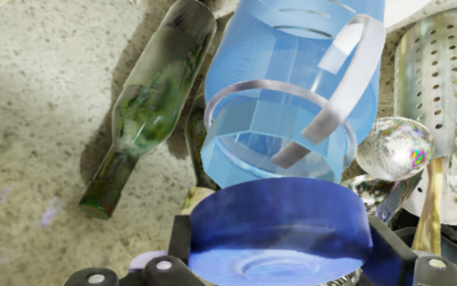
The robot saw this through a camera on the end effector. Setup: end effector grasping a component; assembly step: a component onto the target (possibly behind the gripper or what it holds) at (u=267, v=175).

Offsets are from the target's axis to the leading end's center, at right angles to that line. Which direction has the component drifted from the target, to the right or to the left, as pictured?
It has drifted to the right.

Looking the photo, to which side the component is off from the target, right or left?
Right

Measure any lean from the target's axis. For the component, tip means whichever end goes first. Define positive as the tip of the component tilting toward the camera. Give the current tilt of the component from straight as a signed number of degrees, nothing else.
-2

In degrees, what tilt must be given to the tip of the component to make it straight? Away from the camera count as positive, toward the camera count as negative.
-2°

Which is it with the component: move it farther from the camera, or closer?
Move it farther from the camera, 5 mm.

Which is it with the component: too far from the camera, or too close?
Too close to the camera, 5 mm.

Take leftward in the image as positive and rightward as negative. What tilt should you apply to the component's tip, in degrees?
-16°

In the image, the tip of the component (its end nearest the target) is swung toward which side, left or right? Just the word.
left

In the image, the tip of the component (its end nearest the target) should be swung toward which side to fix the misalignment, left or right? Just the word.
right
